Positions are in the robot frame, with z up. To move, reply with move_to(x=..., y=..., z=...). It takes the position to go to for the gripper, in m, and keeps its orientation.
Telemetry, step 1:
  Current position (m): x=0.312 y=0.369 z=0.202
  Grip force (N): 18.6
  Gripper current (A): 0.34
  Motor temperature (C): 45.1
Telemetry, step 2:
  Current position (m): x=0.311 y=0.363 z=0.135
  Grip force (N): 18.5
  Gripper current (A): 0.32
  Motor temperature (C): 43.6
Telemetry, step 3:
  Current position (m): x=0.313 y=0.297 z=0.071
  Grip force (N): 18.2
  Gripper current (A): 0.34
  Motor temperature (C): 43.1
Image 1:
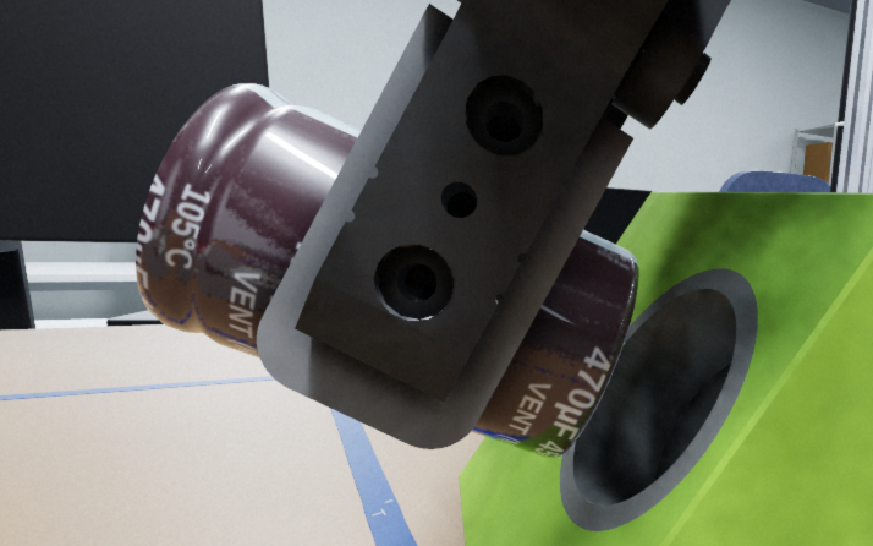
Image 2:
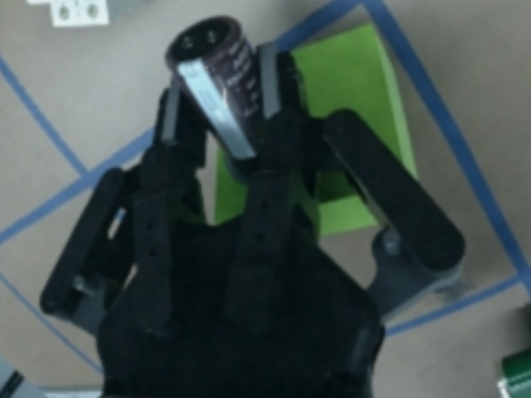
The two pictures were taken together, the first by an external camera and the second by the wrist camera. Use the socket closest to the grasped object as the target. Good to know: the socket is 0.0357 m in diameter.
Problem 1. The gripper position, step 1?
x=0.312 y=0.369 z=0.202
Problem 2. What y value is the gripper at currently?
0.297
